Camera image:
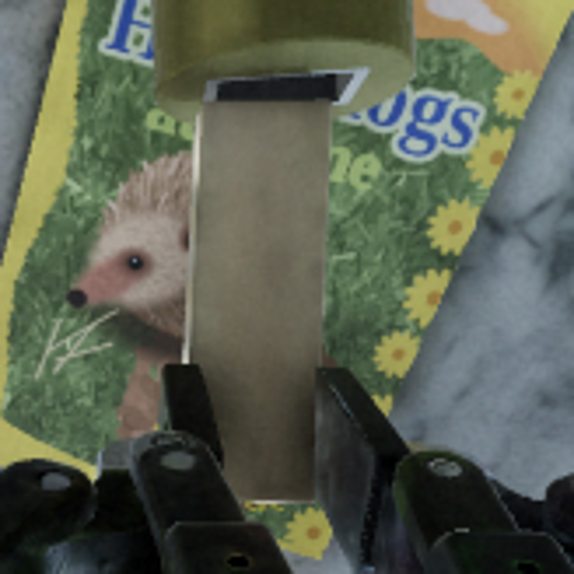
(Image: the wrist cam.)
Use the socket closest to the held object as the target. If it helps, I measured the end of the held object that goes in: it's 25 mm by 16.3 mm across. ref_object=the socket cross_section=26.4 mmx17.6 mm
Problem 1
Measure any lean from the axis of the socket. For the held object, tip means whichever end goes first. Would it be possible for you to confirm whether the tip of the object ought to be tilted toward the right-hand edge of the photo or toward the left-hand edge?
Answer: It ought to be tilted toward the left-hand edge.
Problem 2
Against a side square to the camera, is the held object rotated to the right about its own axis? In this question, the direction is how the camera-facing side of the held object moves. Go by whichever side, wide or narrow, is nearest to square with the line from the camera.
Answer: yes
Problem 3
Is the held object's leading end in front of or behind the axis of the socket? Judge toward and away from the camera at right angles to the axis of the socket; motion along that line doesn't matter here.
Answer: in front
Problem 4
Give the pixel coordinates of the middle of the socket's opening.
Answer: (280, 91)
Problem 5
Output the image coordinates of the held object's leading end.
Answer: (260, 112)
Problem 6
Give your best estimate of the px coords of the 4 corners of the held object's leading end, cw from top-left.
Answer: (201, 98), (333, 98), (314, 125), (194, 124)
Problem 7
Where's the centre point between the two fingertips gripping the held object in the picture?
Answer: (248, 412)
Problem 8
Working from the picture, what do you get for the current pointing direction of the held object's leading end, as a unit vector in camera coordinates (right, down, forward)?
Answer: [0.03, -1.00, 0.05]
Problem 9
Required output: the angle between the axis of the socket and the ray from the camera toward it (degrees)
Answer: 71
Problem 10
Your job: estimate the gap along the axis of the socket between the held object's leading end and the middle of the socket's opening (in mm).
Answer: 6.0
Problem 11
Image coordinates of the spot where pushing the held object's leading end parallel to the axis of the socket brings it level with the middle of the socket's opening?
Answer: (259, 82)
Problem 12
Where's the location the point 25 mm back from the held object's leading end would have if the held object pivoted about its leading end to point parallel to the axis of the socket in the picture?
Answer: (265, 236)
